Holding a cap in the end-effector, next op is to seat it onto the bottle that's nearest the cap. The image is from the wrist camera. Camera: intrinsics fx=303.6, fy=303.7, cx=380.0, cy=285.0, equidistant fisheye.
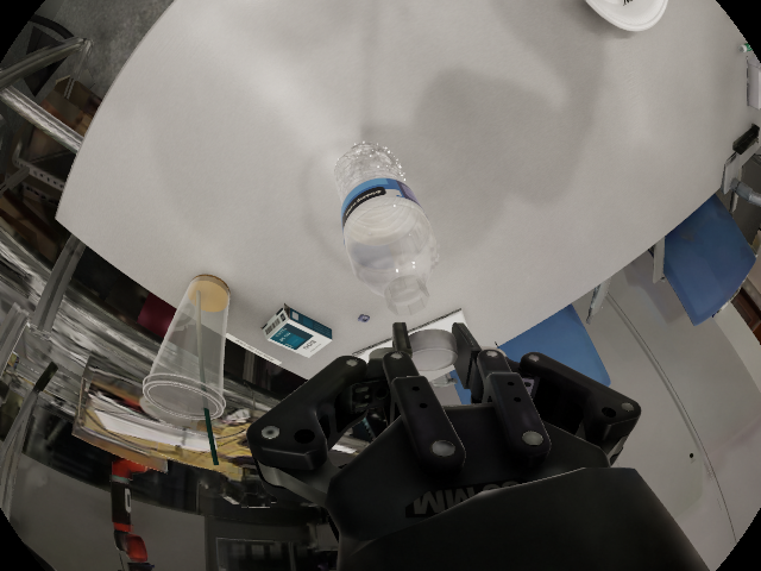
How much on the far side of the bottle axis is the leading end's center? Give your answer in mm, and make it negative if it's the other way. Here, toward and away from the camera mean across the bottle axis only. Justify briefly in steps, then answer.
Leading end at [429, 341], bottle at [409, 302]
Gap along the axis ≈ 19.3 mm
Pushed straight on, it lands at [420, 315]
Its miss has a component of 16.2 px away from the camera
Scale that way ≈ 1.09 px/mm
Offset = 16.2 / 1.09 = 14.9 mm
Answer: 14.9
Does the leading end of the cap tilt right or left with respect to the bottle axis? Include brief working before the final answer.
Leading end at [429, 341]
10 mm back along its center line: [430, 357]
If it were straight, that would be at [434, 356]
The difference has a component of 3.5 px left
At about 1.87 px/mm, that's 3.5 / 1.87 = 1.9 mm
Its back end leans asin(1.9 / 10) = 11° that way, so its leading end points right
Answer: right
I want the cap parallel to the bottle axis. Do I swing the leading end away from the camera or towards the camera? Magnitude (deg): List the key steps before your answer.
If it were straight, the cap would be seen about 58° from end-on
It's seen about 62° from end-on
Its back end leans 62 - 58 = 4° away from the camera, so its leading end points towards the camera
Answer: away, 4 degrees
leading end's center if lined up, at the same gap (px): [417, 329]
